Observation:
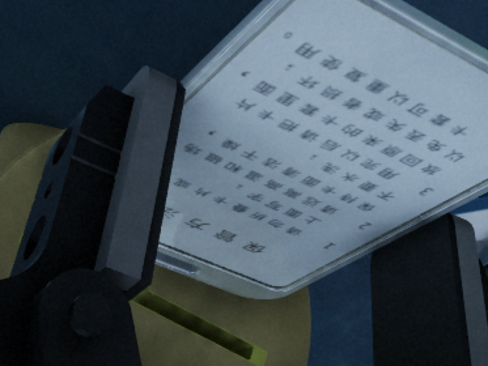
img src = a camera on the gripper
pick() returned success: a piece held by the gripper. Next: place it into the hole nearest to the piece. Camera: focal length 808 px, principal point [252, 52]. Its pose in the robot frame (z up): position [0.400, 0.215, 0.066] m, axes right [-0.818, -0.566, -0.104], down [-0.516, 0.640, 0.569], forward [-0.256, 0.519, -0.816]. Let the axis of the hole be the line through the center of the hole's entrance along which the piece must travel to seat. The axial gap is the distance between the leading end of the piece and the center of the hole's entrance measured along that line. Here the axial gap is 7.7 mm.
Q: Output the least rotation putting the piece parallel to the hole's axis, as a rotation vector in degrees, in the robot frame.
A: [-9, 0, 1]
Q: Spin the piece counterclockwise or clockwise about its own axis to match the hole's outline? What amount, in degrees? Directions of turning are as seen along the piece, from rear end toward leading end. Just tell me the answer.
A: Clockwise, 7.6°
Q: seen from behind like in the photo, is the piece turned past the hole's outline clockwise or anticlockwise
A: anticlockwise
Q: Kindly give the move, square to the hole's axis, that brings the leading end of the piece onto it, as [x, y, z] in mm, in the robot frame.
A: [-2.9, 2.4, 6.2]
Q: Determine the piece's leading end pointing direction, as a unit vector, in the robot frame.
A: [0.01, 0.98, -0.21]
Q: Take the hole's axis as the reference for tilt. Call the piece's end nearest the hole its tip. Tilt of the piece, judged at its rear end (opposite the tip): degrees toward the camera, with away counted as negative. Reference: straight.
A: -6.8°
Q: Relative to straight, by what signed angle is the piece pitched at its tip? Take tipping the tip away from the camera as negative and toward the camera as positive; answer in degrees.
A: +6.8°
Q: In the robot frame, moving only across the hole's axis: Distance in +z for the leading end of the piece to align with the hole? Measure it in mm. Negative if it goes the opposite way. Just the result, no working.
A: 6.2
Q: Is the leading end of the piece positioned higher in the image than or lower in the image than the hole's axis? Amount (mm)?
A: Higher, 6.6 mm
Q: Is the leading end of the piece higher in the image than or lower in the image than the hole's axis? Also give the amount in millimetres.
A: Higher, 6.6 mm
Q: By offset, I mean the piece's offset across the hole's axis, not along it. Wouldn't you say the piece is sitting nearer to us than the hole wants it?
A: No
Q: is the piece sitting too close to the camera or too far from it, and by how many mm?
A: too far from the camera, 2.9 mm
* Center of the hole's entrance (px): [149, 300]
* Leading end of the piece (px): [162, 261]
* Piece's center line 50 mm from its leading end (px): [291, 171]
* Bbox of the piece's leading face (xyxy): [66, 219, 250, 300]
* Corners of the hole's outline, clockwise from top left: [41, 235], [254, 345], [249, 360], [33, 250]
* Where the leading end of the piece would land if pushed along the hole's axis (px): [149, 267]
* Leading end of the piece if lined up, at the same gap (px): [162, 294]
